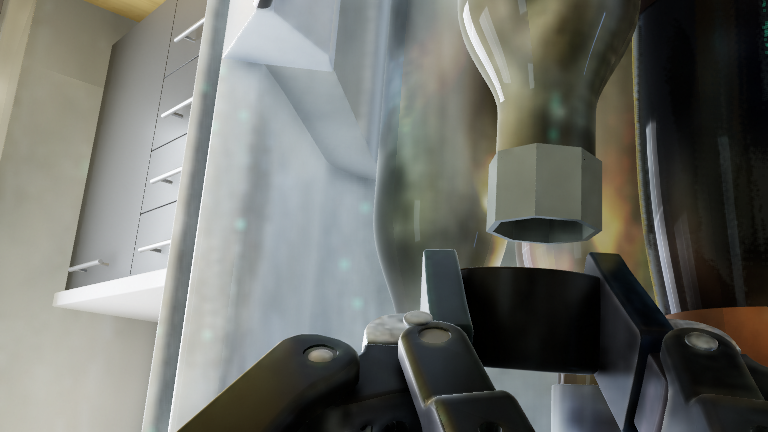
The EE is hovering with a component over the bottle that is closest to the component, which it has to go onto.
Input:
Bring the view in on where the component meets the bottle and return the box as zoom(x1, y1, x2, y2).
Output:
zoom(320, 130, 600, 410)
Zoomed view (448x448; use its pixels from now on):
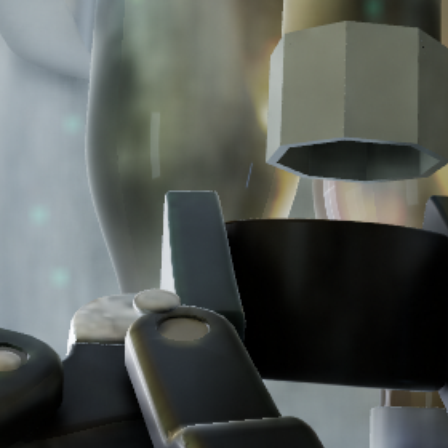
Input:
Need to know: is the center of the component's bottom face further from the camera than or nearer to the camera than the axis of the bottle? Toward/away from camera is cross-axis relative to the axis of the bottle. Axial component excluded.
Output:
Nearer
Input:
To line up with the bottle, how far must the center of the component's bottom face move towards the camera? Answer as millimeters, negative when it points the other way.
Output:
-7.6
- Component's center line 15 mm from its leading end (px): [327, 344]
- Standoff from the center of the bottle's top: 11.3 mm
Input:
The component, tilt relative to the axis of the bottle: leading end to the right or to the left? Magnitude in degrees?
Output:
Right, 1°
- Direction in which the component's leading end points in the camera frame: [0.07, -0.98, 0.16]
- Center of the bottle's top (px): [355, 162]
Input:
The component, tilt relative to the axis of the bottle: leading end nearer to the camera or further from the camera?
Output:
Nearer
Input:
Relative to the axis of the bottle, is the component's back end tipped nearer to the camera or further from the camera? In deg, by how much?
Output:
Further, 5°
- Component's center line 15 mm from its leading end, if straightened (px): [329, 344]
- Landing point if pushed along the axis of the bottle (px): [333, 148]
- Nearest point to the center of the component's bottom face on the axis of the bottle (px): [354, 242]
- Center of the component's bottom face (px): [331, 231]
